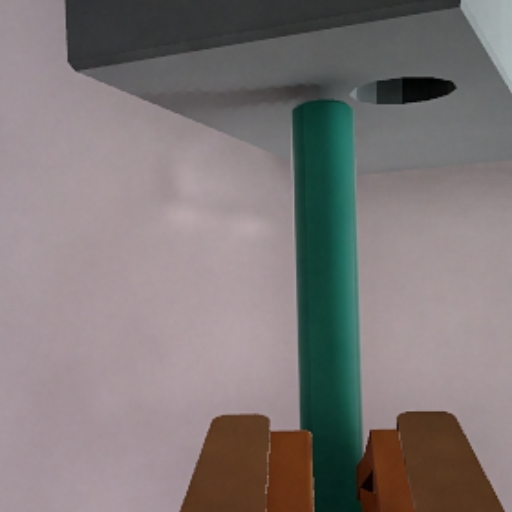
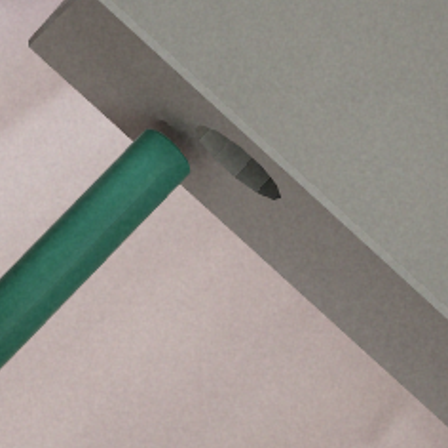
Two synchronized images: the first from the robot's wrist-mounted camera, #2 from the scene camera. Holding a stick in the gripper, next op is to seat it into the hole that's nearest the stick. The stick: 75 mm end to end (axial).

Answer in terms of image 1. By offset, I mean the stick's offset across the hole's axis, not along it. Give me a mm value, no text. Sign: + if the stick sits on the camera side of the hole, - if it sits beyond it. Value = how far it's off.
2.4

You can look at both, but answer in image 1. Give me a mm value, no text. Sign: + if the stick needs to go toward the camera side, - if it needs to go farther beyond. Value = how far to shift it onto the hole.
-2.4

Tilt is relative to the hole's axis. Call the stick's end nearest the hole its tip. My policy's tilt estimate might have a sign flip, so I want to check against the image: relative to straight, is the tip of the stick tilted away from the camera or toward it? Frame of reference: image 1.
The tip is tilted away from the camera.

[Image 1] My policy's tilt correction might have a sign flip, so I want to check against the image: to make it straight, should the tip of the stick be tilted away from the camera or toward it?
The tip should be tilted toward the camera.

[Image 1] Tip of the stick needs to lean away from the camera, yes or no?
No

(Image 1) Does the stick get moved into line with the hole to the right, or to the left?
right

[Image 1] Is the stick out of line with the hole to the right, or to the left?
left
